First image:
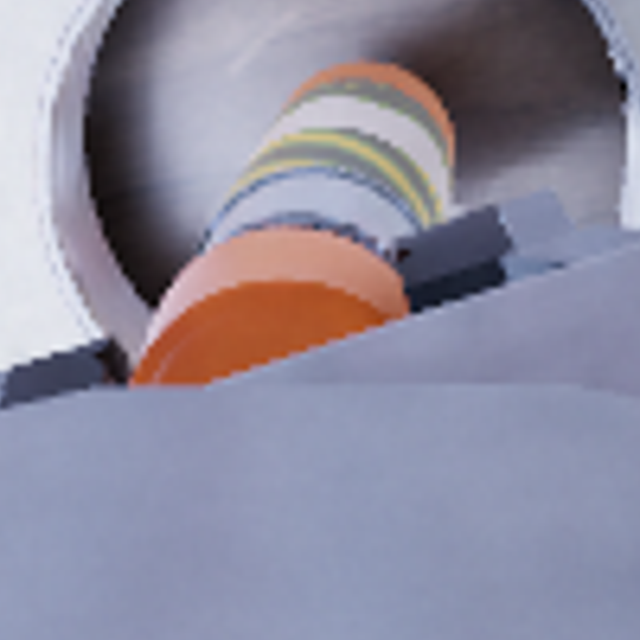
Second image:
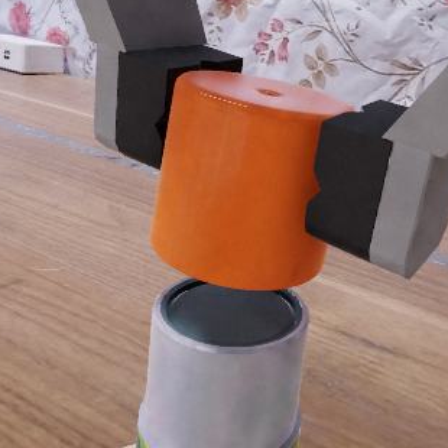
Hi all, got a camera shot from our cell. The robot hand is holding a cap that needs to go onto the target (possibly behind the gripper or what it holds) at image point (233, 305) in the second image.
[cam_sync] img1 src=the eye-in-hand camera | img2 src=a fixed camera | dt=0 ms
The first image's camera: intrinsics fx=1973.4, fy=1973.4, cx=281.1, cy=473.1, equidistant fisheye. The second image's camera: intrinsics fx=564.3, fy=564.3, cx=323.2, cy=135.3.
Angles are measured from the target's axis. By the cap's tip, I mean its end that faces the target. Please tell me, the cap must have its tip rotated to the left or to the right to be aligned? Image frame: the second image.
To the right.

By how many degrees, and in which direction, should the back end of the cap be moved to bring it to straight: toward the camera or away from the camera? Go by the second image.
2°, away from the camera

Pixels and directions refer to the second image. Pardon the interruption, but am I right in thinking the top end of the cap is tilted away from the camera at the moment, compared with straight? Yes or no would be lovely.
No

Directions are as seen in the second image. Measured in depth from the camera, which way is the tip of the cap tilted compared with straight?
Away from the camera
